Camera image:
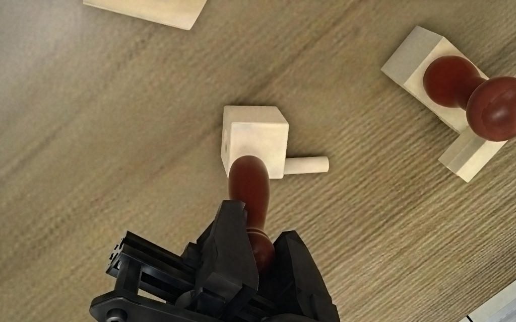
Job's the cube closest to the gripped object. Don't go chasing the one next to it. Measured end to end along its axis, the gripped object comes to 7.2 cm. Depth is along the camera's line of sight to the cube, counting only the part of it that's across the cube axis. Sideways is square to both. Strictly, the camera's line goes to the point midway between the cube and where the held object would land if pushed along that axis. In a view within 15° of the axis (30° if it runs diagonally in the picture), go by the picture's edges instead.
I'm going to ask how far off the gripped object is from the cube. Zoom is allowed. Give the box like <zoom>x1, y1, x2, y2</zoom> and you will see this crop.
<zoom>150, 80, 330, 260</zoom>
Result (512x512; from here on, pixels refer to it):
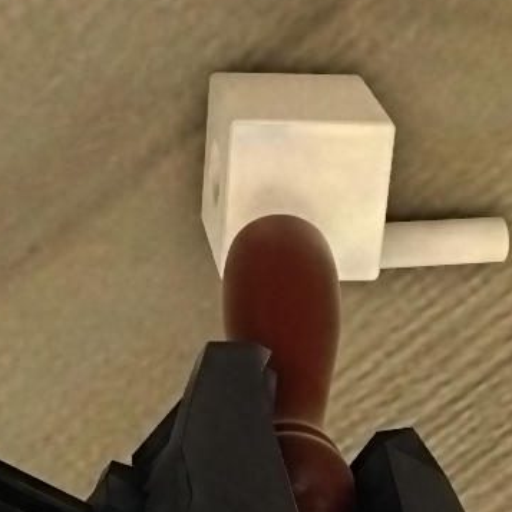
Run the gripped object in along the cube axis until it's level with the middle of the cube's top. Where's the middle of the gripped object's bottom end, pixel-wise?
(268,228)
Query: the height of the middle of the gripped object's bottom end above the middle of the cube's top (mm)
11 mm
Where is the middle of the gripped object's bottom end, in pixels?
(279,257)
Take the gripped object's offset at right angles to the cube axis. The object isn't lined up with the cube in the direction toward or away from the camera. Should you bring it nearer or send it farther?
Nearer
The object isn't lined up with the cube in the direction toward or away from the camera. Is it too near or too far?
Too far
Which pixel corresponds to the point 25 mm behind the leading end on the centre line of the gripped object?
(282,338)
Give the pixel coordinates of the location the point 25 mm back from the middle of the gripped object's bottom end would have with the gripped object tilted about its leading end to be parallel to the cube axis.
(307,328)
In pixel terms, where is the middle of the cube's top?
(308,206)
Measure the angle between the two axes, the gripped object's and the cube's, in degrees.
10 degrees
